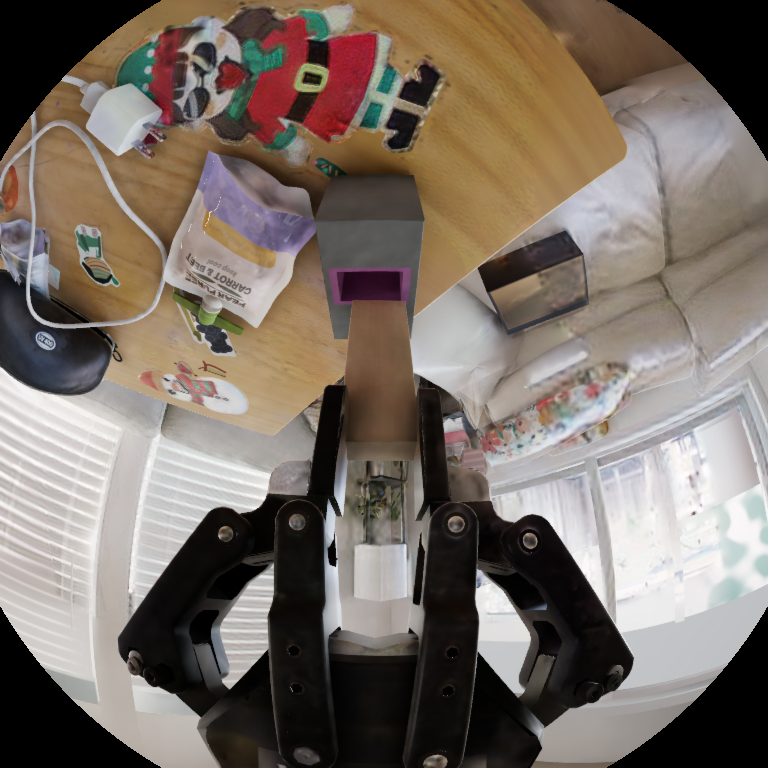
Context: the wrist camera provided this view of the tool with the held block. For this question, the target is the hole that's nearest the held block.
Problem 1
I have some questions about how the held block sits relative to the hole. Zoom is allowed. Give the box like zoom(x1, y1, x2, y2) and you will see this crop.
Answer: zoom(180, 240, 480, 540)
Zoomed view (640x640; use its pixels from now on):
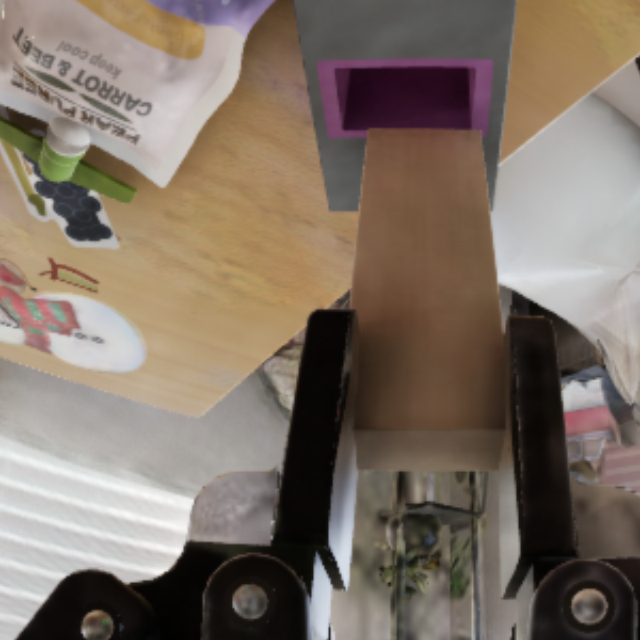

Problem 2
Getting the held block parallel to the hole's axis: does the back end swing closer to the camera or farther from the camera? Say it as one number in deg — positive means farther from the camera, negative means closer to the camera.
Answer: 9

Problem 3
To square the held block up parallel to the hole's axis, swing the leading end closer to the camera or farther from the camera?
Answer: closer

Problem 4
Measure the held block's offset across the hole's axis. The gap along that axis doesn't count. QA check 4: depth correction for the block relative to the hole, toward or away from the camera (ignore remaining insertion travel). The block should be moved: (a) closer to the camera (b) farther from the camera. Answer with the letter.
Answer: a

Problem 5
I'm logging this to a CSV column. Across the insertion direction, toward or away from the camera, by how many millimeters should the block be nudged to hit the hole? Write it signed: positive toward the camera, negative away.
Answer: 13.5
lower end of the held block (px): (423, 152)
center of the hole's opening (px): (405, 99)
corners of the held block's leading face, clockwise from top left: (367, 127), (480, 129), (476, 177), (369, 176)
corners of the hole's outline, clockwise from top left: (333, 68), (476, 67), (472, 130), (342, 131)
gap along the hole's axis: 2.5 mm
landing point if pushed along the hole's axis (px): (423, 145)
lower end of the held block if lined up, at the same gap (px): (405, 107)
